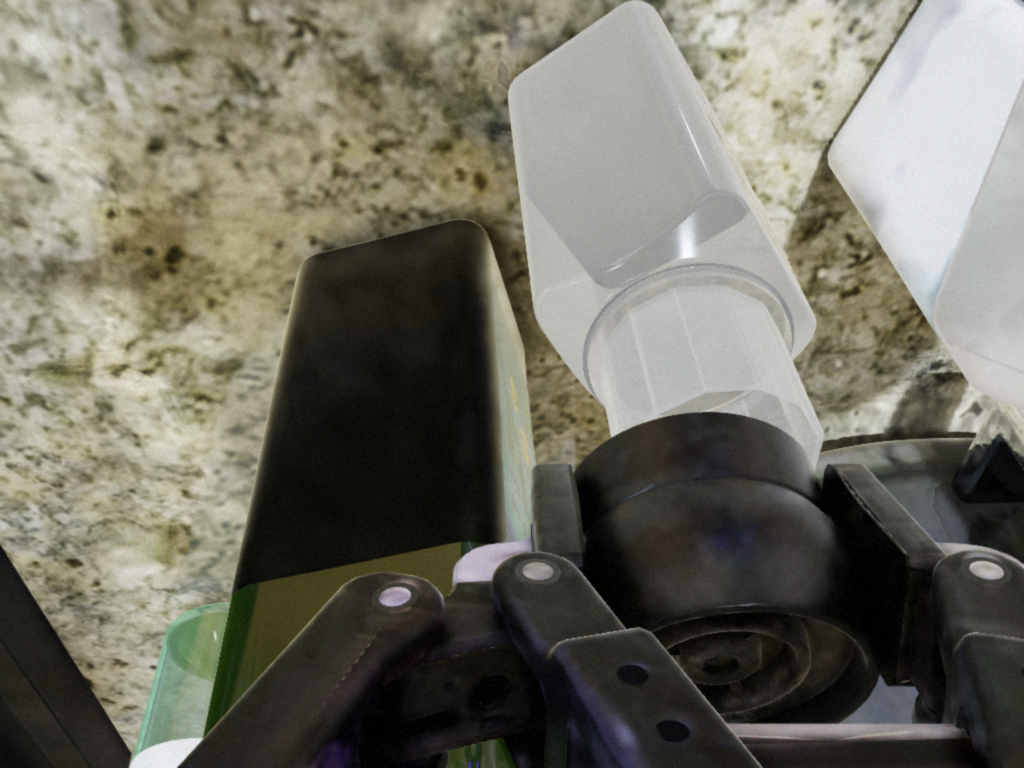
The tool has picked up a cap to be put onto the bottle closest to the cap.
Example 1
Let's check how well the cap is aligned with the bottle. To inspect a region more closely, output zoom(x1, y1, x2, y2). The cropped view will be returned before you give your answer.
zoom(390, 158, 1000, 768)
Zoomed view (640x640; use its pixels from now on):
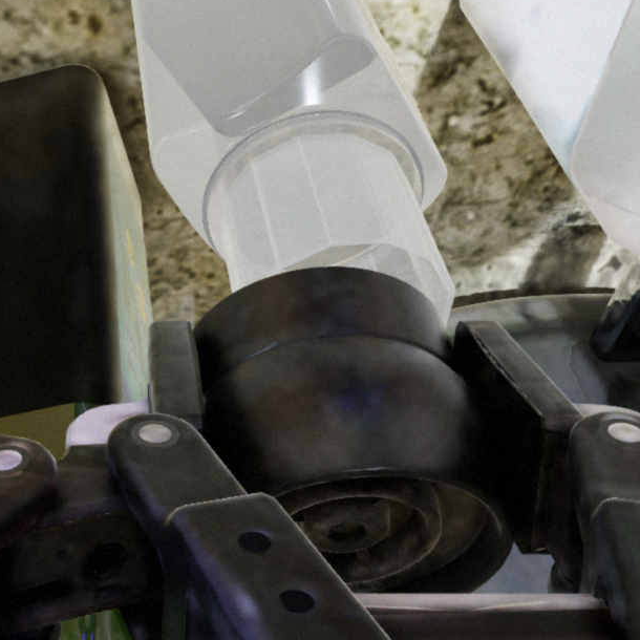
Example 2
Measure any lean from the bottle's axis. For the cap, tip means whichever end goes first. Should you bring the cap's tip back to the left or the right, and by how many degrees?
The left, 2°
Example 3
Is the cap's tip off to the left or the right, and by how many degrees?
The right, 2°
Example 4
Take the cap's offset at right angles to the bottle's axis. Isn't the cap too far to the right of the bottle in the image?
No
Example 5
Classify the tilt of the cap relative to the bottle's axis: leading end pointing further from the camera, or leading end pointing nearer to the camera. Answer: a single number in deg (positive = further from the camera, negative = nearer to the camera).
0
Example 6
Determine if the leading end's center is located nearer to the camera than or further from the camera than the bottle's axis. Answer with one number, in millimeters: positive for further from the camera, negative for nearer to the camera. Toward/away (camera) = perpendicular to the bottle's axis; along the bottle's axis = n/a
-6.2
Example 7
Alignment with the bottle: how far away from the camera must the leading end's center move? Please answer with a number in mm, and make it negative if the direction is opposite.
+6.2
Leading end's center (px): (312, 358)
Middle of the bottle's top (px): (347, 316)
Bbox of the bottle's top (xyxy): [241, 237, 453, 384]
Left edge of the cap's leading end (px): (186, 386)
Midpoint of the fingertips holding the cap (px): (318, 361)
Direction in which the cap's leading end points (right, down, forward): [-0.02, -0.68, 0.73]
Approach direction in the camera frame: [-0.06, -0.66, 0.74]
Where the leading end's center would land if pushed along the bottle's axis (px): (298, 306)
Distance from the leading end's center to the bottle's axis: 10.3 mm
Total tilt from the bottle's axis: 3°
